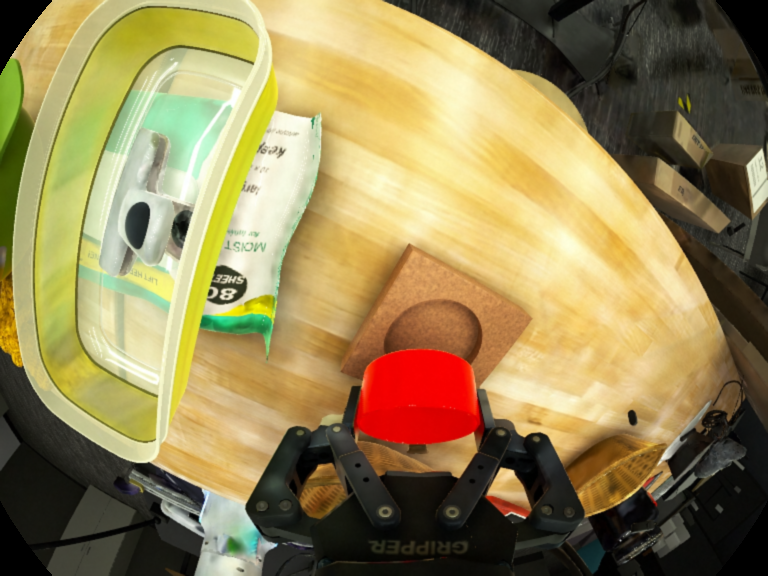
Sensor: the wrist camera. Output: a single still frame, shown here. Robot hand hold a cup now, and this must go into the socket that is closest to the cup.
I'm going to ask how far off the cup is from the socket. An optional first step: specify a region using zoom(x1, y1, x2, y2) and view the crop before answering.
zoom(280, 240, 530, 490)
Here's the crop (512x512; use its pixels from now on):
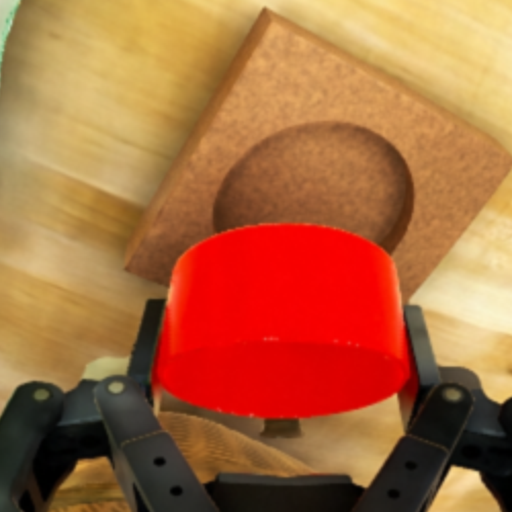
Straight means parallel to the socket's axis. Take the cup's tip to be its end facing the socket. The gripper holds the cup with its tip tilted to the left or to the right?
The tip is tilted to the right.
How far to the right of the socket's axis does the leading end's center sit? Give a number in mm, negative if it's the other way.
-16.1
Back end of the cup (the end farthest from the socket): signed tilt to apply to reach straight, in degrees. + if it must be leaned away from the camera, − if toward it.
-21°
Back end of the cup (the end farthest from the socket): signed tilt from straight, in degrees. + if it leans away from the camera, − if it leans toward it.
21°
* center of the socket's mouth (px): (316,215)
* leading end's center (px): (284,280)
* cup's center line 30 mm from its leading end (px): (283,370)
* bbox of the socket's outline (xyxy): [212, 120, 414, 294]
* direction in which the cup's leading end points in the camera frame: [0.07, -0.71, 0.70]
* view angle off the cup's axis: 62°
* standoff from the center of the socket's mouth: 29.7 mm
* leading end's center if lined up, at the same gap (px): (333,266)
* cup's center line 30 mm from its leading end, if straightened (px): (299,347)
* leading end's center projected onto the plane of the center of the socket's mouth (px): (272,228)
